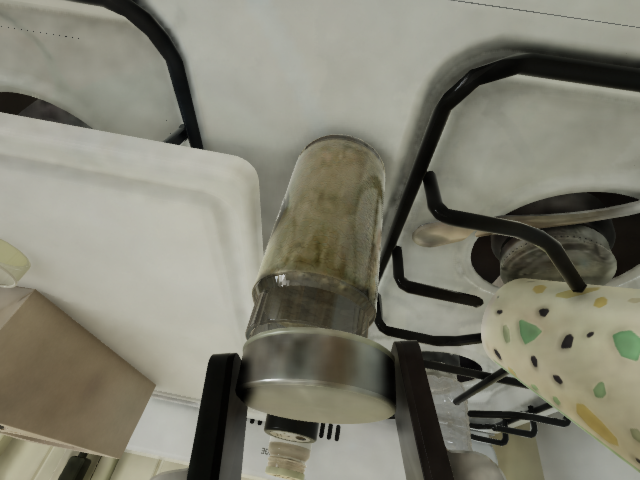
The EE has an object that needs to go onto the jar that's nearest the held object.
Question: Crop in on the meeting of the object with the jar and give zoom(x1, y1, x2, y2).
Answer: zoom(170, 180, 470, 480)
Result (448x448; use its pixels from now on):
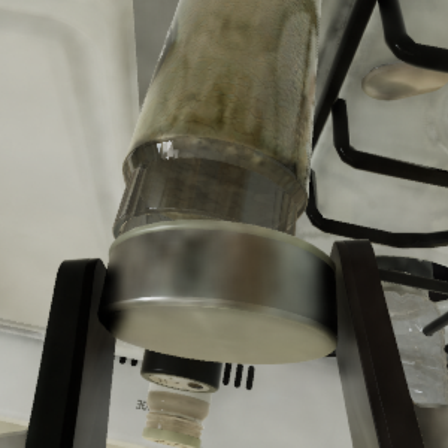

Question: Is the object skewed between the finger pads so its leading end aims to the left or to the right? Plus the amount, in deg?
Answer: Right, 8°

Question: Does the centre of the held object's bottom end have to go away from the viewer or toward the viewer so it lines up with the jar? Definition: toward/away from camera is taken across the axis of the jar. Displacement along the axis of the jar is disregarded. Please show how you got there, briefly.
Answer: Leading end at (222, 265), jar at (200, 253)
Gap along the axis ≈ 2.9 mm
Pushed straight on, it lands at (224, 251)
Its miss has a component of 5.8 px toward the viewer
Scale that way ≈ 1.83 px/mm
Offset = 5.8 / 1.83 = 3.2 mm
Answer: Away

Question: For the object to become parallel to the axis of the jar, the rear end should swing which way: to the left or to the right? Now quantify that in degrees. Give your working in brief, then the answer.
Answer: Leading end at (222, 265)
10 mm back along its center line: (217, 318)
If it were straight, that would be at (213, 317)
The difference has a component of 4.1 px to the right
At about 5.28 px/mm, that's 4.1 / 5.28 = 0.8 mm
Its rear end leans asin(0.8 / 10) = 5° that way, so its leading end points to the left
Answer: Left, 5°

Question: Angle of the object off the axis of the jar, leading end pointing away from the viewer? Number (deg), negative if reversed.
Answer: -1
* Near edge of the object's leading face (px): (233, 219)
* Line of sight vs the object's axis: 71°
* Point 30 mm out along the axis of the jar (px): (167, 420)
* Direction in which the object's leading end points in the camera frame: [0.09, -0.78, 0.62]
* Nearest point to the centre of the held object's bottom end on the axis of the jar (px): (198, 266)
